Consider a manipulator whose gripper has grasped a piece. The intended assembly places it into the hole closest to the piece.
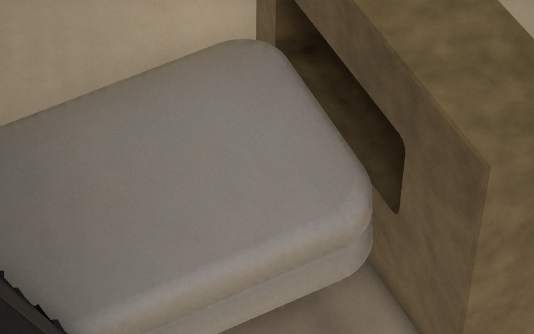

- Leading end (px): (326, 138)
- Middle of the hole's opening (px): (335, 94)
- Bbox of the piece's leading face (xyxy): [276, 36, 379, 243]
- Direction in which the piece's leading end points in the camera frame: [0.89, -0.37, 0.26]
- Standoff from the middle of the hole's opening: 11.7 mm
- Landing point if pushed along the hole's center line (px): (376, 121)

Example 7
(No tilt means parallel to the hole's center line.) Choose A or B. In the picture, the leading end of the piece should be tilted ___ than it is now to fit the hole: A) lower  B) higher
A

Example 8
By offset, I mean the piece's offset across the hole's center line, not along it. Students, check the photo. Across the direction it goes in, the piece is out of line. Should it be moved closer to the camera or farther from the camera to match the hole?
Farther

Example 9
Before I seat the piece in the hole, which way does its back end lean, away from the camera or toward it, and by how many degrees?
Away from the camera, by 5 degrees.

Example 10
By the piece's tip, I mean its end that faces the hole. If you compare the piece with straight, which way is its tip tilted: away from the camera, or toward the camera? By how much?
Toward the camera, 5 degrees

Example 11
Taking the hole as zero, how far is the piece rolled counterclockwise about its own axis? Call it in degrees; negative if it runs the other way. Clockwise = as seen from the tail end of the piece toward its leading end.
-2

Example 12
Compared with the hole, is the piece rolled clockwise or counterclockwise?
Clockwise
